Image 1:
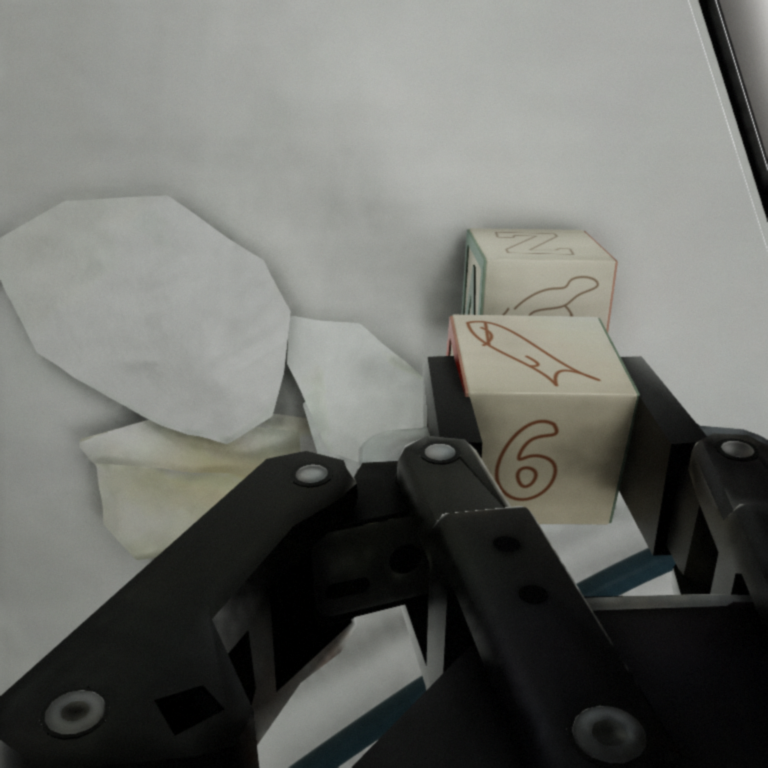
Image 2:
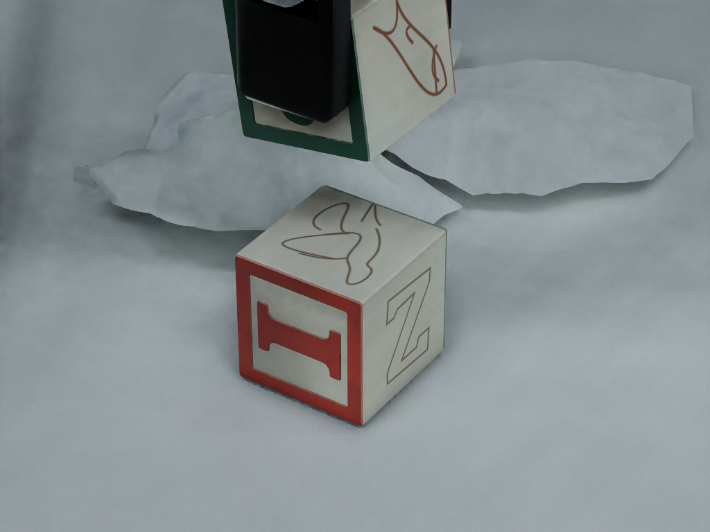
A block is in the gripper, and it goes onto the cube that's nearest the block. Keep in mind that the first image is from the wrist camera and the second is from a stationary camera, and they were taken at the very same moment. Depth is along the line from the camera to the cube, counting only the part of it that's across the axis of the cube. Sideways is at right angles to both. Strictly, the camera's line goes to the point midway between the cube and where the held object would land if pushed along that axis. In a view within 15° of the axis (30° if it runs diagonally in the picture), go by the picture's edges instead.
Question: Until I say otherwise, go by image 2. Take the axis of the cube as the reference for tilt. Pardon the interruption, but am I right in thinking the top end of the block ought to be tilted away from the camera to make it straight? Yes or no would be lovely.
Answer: No
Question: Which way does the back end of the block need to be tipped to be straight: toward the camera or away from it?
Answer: The back end needs to be tipped toward the camera.
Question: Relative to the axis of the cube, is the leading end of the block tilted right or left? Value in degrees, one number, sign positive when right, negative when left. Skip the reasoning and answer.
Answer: 6
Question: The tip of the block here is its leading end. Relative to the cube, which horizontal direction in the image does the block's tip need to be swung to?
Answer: Left
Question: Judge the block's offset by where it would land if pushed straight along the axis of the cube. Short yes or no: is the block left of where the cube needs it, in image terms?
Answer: No
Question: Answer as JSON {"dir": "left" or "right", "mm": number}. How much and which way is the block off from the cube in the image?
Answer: {"dir": "right", "mm": 1.8}
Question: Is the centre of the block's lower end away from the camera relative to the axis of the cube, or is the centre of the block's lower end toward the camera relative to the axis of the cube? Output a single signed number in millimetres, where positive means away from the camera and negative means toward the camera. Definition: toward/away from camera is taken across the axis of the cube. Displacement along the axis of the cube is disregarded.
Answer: 11.2
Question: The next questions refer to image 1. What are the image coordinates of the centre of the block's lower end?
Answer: (516, 377)
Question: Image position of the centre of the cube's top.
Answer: (545, 322)
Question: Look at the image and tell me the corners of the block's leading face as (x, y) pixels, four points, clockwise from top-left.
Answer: (449, 313), (599, 316), (577, 436), (439, 434)
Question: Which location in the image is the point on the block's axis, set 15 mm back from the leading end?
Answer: (528, 417)
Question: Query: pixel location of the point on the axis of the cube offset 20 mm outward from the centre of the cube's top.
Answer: (565, 354)
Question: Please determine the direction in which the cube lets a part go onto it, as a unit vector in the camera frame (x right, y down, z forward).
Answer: [-0.05, -0.40, 0.91]
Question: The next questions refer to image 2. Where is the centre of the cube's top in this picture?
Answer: (341, 241)
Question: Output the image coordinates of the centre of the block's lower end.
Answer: (350, 116)
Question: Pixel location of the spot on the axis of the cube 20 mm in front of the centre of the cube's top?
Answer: (341, 153)
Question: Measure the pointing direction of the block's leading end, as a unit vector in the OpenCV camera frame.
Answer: [0.11, 0.86, 0.49]
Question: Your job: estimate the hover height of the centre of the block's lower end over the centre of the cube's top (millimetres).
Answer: 21.6
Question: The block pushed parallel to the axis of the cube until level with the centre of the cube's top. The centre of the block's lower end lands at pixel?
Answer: (350, 209)
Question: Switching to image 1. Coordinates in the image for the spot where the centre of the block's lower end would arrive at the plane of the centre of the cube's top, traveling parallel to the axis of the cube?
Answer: (499, 341)
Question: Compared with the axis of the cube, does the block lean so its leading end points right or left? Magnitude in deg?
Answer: 5° right
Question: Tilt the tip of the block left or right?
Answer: Left
